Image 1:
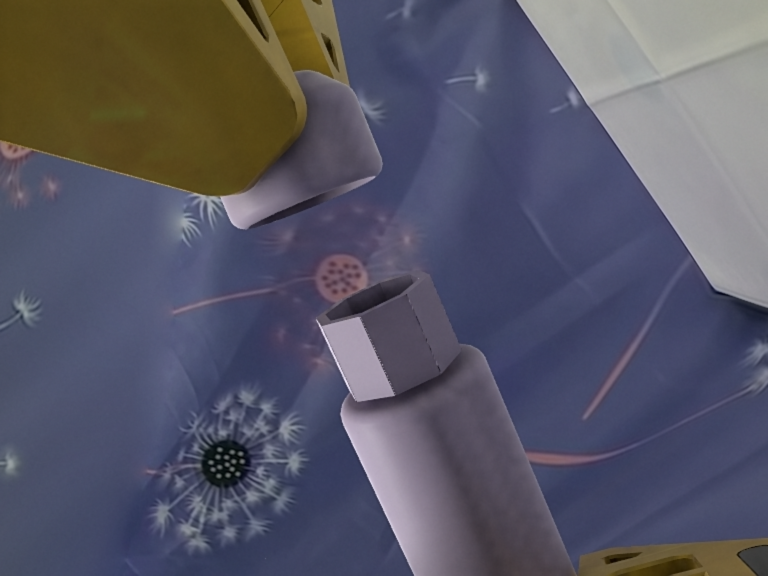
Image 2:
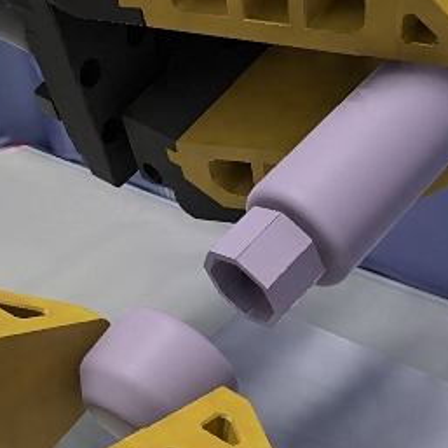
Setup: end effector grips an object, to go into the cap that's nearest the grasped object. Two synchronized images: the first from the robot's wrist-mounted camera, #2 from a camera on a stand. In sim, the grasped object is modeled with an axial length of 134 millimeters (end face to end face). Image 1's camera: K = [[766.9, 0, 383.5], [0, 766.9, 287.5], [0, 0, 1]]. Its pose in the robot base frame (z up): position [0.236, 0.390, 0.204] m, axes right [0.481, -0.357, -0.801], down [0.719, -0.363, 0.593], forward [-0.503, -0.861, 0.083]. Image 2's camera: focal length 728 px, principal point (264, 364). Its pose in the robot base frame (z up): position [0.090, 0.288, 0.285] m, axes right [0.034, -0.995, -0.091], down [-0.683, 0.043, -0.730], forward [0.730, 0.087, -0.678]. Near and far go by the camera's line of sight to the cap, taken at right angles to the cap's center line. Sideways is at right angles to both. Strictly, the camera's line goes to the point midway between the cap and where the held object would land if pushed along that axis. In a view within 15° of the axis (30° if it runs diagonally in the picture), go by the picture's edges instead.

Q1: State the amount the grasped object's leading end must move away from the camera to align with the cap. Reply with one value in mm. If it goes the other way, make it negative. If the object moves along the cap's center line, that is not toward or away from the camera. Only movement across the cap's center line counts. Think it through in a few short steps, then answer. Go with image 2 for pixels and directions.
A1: Image 2: leading end at (241, 291), cap at (184, 350)
Image 1: leading end at (371, 296), cap at (311, 202)
Let g be the gap along the axis, d the offset away from image 2's camera, and s the offset to the right in image 2
s ≈ 1.4 mm
In image 2 it looks 13.1 mm out along the axis: 0.94 g - 0.33 d = 13.1
In image 1 it looks 2.5 mm across the axis (right is positive): 0.73 d + 0.68 s = 2.5
Solving: g = 14.7 mm, d = 2.1 mm
Answer: -2.1
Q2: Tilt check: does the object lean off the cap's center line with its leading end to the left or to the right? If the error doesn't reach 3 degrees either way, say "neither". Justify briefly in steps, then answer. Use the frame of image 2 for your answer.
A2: Leading end at (241, 291)
50 mm back along its center line: (416, 109)
If it were straight, that would be at (387, 99)
The difference has a component of 29.1 px to the right
At about 5.38 px/mm, that's 29.1 / 5.38 = 5.4 mm
Its tail end leans asin(5.4 / 50) = 6° that way, so its leading end points to the left
Answer: left
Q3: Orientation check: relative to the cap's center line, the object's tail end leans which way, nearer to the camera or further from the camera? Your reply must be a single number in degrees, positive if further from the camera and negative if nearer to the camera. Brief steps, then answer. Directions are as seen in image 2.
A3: Leading end at (241, 291)
50 mm back along its center line: (416, 109)
If it were straight, that would be at (387, 99)
The difference has a component of 12.5 px nearer to the camera
At about 3.99 px/mm, that's 12.5 / 3.99 = 3.1 mm
Its tail end leans asin(3.1 / 50) = 4° that way, so its leading end points further from the camera
Answer: -4
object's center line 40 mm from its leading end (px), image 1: (481, 544)
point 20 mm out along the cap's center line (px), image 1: (369, 340)
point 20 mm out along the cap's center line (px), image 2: (256, 257)
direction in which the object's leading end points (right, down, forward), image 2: [-0.64, 0.70, -0.32]
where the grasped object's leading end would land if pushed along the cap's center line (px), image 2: (189, 359)
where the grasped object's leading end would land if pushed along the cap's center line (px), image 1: (329, 194)
